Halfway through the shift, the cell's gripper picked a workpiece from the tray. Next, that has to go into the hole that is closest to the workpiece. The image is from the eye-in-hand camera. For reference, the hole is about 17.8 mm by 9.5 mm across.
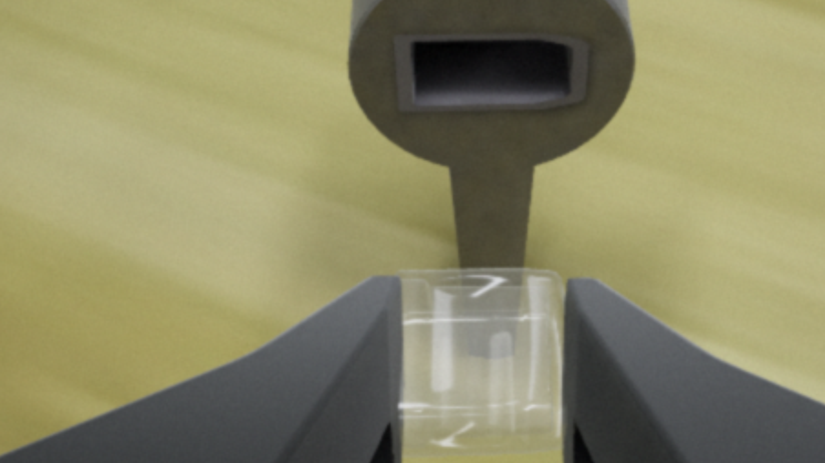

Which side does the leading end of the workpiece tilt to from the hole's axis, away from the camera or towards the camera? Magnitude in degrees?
5.6° towards

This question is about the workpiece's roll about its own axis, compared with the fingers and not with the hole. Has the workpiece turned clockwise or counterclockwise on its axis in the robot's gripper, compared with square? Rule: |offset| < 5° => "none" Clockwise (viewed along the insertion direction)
none

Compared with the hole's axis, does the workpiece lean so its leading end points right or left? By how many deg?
1.0° right

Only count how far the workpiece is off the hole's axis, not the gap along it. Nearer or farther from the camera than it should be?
nearer

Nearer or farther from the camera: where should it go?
farther

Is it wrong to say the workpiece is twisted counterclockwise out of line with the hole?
No

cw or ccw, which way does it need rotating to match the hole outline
cw
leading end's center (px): (479, 284)
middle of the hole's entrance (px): (491, 73)
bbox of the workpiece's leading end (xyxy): [396, 260, 561, 308]
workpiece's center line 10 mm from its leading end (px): (480, 375)
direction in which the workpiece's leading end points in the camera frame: [-0.01, -0.79, 0.61]
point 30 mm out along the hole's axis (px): (500, 279)
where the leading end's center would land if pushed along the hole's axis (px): (474, 68)
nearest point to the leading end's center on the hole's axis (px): (500, 288)
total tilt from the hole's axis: 5.6°
